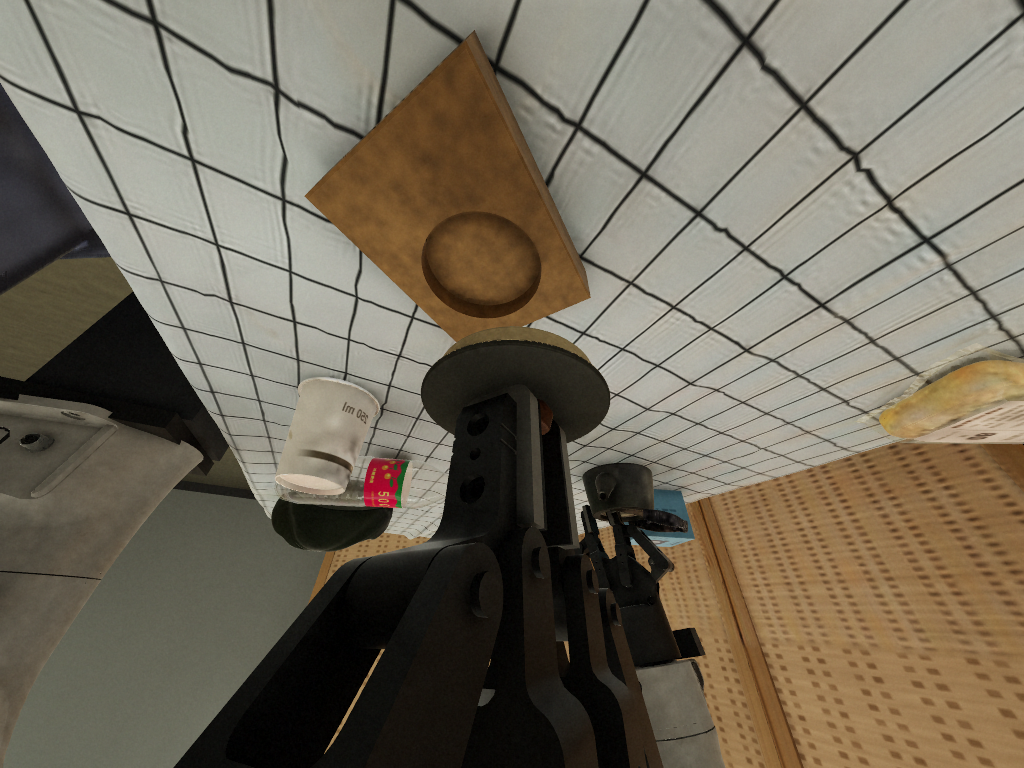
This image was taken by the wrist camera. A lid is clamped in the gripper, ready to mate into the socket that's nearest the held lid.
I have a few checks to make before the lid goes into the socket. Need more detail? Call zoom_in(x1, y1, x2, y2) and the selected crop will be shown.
zoom_in(270, 0, 750, 480)
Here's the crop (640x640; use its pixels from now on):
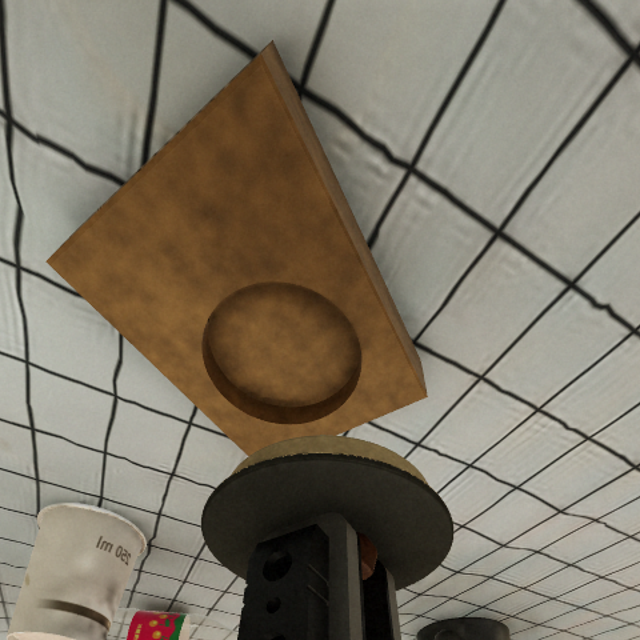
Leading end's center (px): [327, 510]
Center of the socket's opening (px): [282, 364]
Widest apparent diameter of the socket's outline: 163 px
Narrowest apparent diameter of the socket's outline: 139 px
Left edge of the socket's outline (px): [202, 354]
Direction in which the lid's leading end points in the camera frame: [0.05, -0.79, 0.61]
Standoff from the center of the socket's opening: 77 mm
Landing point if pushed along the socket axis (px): [333, 342]
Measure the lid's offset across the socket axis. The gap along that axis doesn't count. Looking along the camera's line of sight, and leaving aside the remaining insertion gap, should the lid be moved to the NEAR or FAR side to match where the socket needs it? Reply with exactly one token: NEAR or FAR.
FAR
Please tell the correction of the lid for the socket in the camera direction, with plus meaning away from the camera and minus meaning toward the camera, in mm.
+12 mm
